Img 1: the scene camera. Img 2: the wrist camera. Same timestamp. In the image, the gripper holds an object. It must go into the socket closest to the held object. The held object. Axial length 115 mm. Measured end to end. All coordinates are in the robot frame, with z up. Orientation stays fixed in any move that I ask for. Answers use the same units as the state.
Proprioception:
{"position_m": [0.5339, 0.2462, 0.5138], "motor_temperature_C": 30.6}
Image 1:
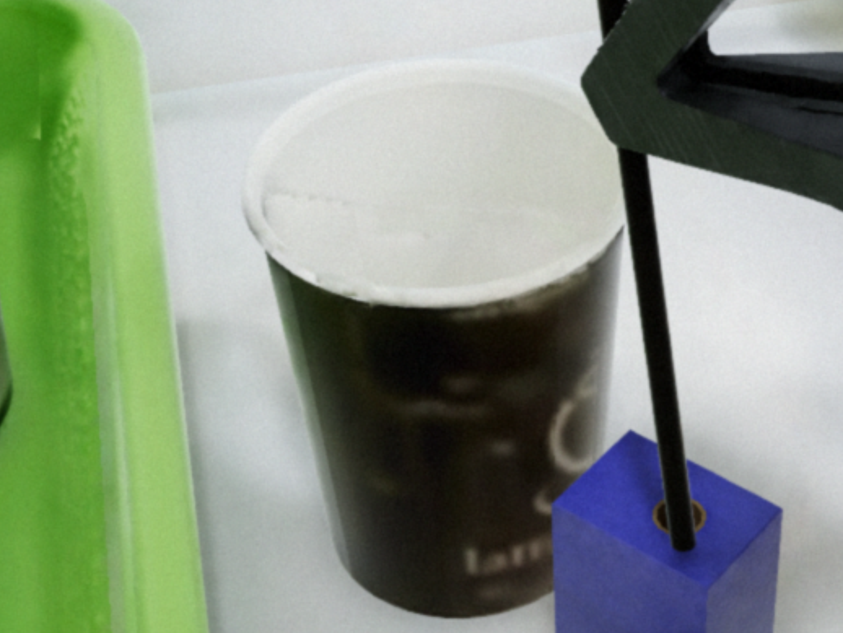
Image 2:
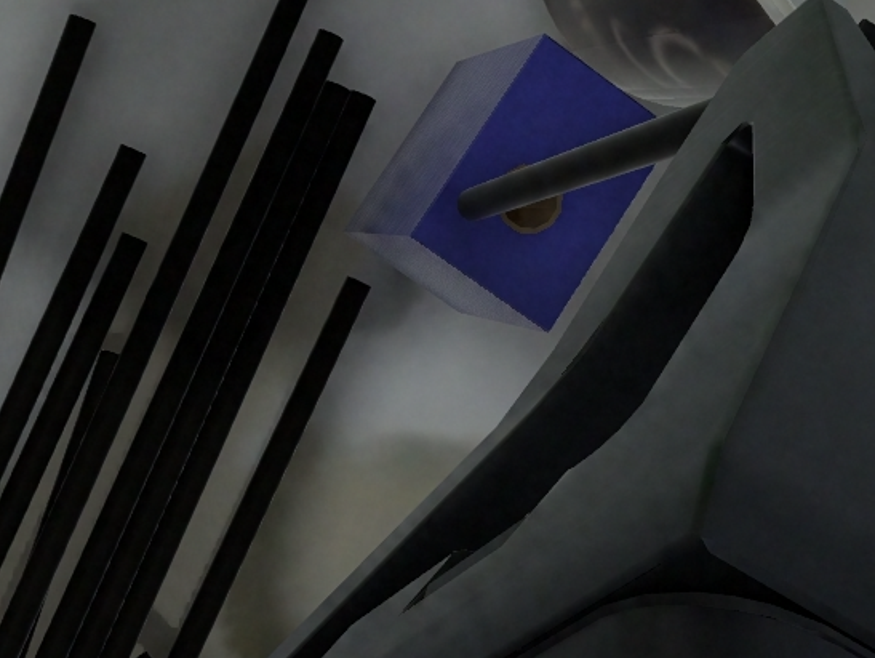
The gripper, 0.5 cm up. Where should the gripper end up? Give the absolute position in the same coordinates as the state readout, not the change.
[0.5339, 0.2462, 0.5188]
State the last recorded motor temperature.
30.6 C
